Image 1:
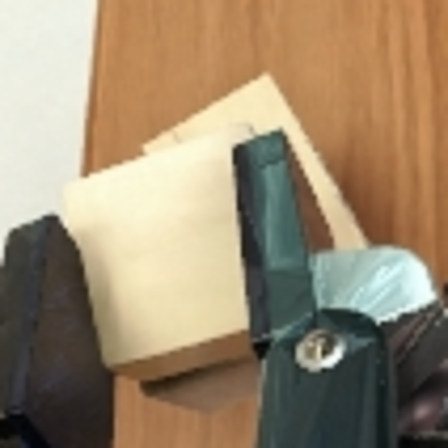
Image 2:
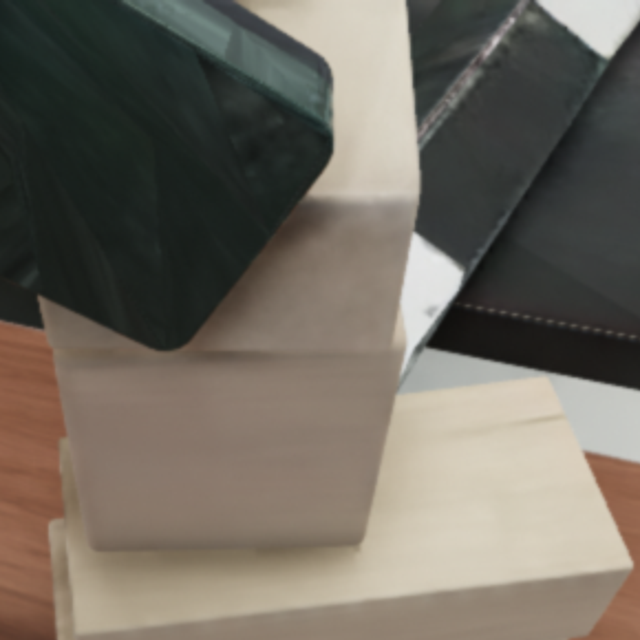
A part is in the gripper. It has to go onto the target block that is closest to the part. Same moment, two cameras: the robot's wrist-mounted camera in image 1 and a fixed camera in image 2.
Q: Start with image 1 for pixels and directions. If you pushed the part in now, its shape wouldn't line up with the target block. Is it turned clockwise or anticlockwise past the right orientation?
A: It's turned clockwise past it.
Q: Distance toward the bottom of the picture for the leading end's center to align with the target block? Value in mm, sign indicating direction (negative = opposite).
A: 0.3
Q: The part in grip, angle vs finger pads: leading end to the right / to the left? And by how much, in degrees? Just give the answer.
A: 0.1° left
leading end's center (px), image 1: [204, 269]
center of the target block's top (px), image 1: [202, 271]
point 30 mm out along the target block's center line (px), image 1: [125, 213]
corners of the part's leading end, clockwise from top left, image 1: [98, 212], [273, 151], [323, 331], [132, 387]
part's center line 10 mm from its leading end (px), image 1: [182, 252]
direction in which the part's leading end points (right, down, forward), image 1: [0.41, 0.40, 0.82]
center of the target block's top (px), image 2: [224, 239]
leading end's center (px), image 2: [225, 241]
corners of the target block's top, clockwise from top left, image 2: [70, 155], [375, 136], [413, 342], [49, 358]
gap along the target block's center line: 0.2 mm
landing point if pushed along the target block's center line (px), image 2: [225, 242]
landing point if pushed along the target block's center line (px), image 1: [204, 269]
